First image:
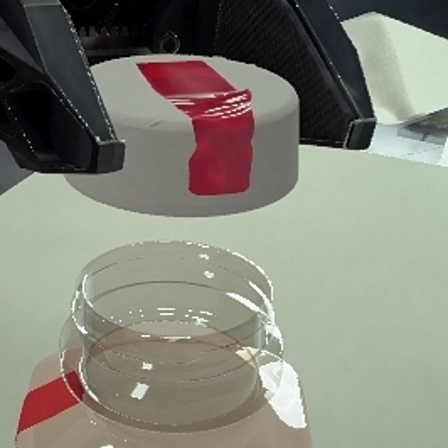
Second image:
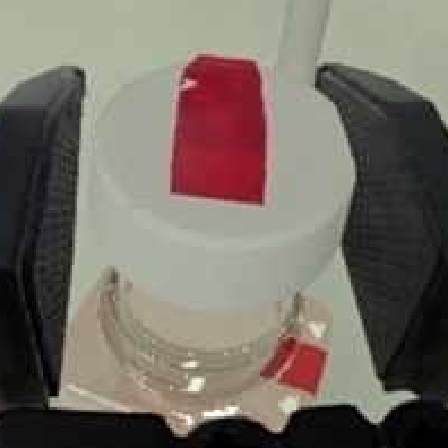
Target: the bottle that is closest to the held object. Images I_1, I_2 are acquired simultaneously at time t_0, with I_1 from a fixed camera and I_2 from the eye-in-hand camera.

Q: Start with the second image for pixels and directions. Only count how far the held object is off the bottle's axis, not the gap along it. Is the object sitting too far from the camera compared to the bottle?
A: No
